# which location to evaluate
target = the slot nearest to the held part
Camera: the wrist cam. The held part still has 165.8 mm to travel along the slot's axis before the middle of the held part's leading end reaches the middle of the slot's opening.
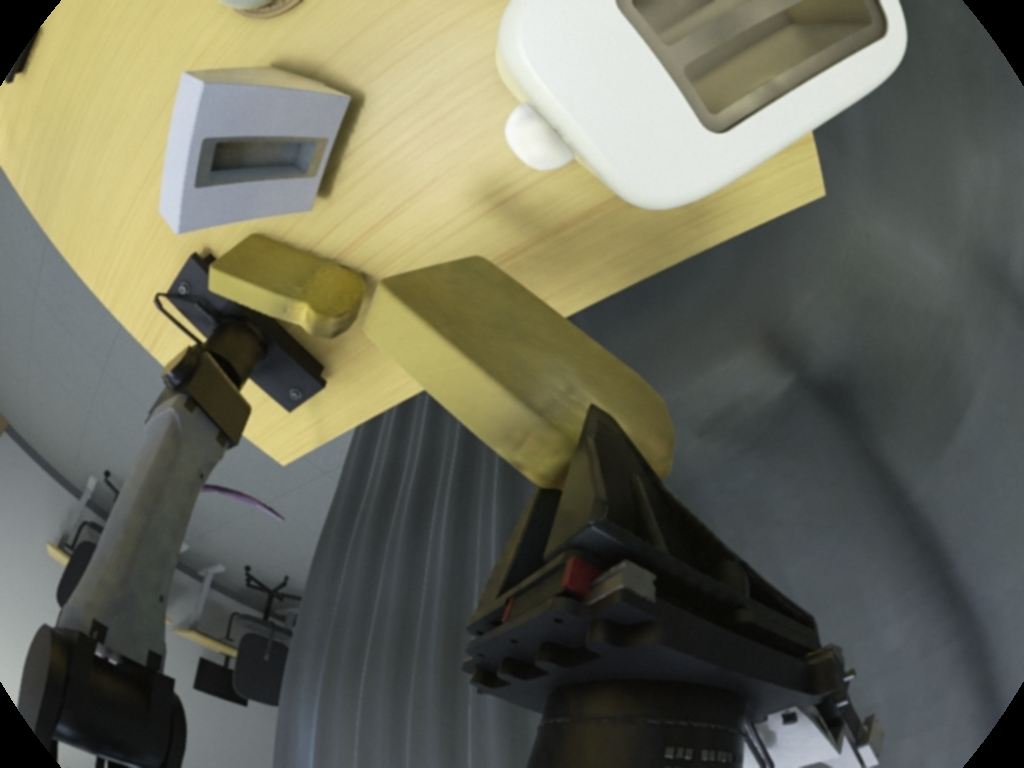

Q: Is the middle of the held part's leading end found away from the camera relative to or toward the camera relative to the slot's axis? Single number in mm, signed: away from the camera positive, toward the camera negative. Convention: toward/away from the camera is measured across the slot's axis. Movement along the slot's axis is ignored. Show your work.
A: Leading end at (425, 284), slot at (265, 158)
Gap along the axis ≈ 165.8 mm
Pushed straight in, it lands at (254, 158)
Its miss has a component of 9.3 px toward the camera
Scale that way ≈ 1.06 px/mm
Offset = 9.3 / 1.06 = 8.8 mm
Final answer: -8.8
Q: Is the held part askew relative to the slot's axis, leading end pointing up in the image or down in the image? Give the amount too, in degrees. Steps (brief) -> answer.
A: Leading end at (425, 284)
50 mm back along its center line: (505, 347)
If it were straight, that would be at (506, 346)
The difference has a component of 1.2 px down in the image
At about 2.24 px/mm, that's 1.2 / 2.24 = 0.5 mm
Its back end leans asin(0.5 / 50) = 1° that way, so its leading end points up in the image
Final answer: Up, 1°
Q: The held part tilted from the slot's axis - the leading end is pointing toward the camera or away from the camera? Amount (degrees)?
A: Away, 1°
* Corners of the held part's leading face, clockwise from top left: (377, 277), (477, 253), (458, 289), (360, 326)
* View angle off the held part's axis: 65°
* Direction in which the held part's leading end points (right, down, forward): [-0.77, -0.63, 0.12]
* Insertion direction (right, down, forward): [-0.78, -0.62, 0.10]
